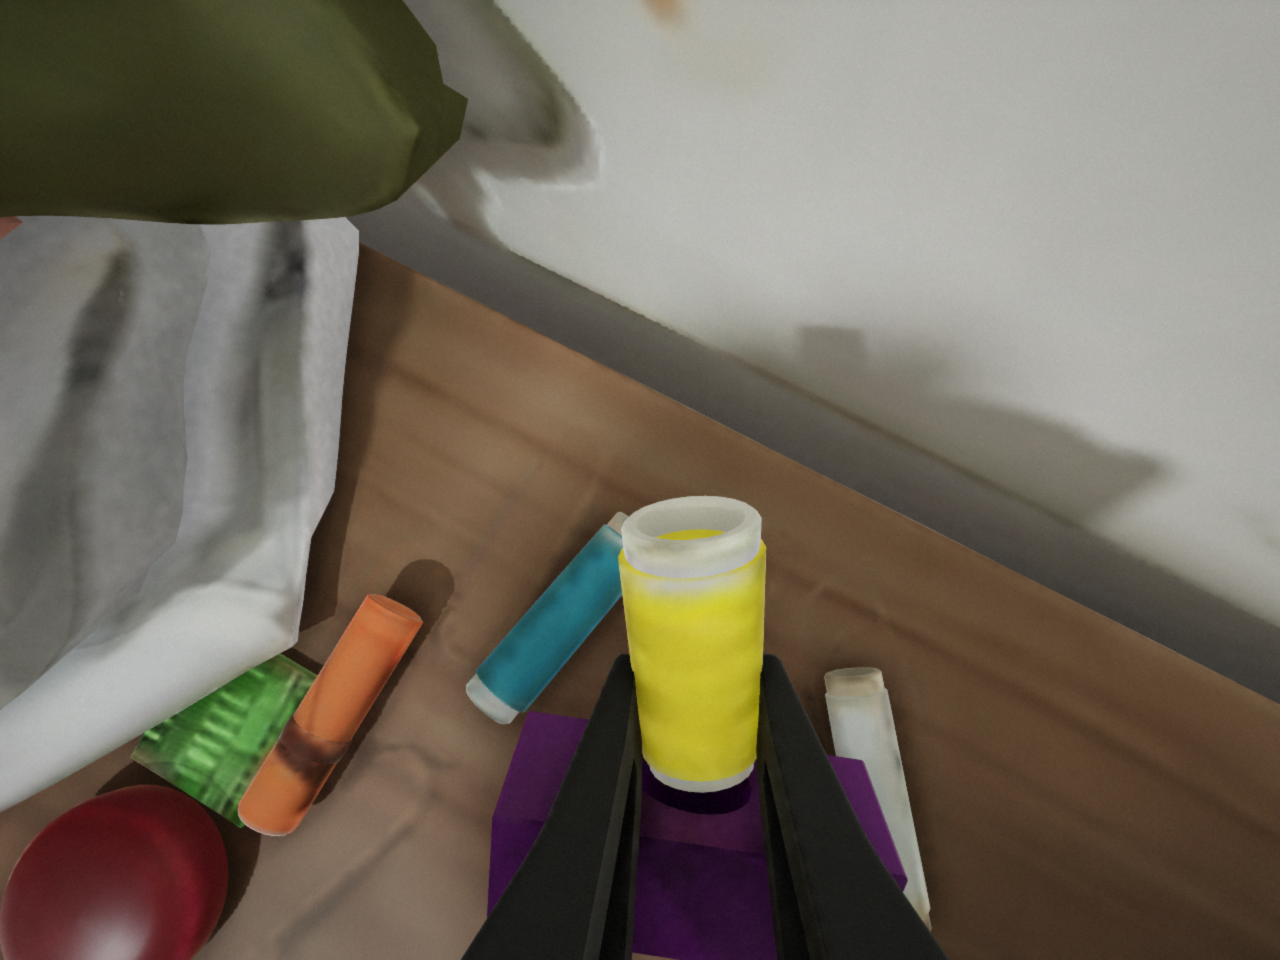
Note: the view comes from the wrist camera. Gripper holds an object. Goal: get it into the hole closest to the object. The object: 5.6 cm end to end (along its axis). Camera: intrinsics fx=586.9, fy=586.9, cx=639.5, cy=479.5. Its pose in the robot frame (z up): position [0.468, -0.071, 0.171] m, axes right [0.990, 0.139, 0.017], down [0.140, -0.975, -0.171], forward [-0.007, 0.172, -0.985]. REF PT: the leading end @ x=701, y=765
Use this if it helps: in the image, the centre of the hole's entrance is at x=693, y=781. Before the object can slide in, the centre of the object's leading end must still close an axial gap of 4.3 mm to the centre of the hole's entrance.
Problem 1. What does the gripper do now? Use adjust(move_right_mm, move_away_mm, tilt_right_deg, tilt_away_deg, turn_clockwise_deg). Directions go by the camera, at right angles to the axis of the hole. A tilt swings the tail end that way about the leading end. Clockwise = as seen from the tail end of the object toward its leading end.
adjust(-0.7, -0.1, 9, 14, 0)
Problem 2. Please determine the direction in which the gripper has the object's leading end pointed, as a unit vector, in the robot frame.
[0.21, -0.72, -0.67]
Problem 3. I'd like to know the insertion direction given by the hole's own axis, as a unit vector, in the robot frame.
[0.00, -0.86, -0.51]
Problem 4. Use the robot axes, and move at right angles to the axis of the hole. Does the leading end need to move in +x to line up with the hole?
No
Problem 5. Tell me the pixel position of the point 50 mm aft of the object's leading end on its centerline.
x=687, y=551
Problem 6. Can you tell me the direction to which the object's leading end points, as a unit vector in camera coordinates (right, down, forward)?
[0.09, 0.84, 0.53]
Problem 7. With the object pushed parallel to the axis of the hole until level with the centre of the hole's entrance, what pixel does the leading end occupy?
x=697, y=782
